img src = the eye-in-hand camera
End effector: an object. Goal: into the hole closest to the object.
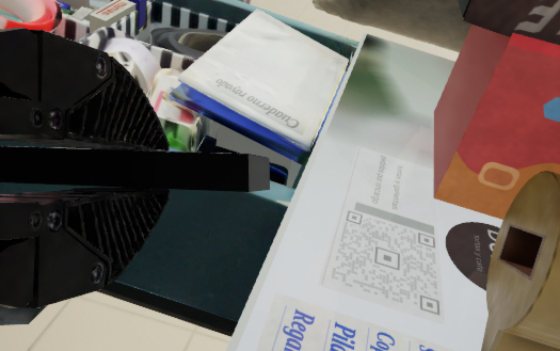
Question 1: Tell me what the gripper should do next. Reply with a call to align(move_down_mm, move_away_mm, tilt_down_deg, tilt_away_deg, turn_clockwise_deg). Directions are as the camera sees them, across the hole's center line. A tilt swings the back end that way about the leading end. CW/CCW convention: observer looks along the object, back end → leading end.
align(-1.8, 1.6, -15, -4, 0)

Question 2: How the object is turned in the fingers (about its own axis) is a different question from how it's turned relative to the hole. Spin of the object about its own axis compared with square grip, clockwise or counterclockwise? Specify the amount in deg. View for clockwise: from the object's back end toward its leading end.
0°

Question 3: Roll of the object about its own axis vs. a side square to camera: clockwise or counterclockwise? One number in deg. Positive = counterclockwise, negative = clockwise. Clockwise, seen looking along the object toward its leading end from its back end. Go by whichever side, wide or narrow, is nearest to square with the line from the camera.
0
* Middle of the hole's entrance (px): [519, 249]
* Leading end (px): [261, 173]
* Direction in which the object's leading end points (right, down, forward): [1.00, 0.03, -0.08]
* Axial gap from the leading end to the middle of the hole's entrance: 9.39 cm
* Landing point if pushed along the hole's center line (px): [519, 254]
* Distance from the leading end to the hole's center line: 0.24 cm
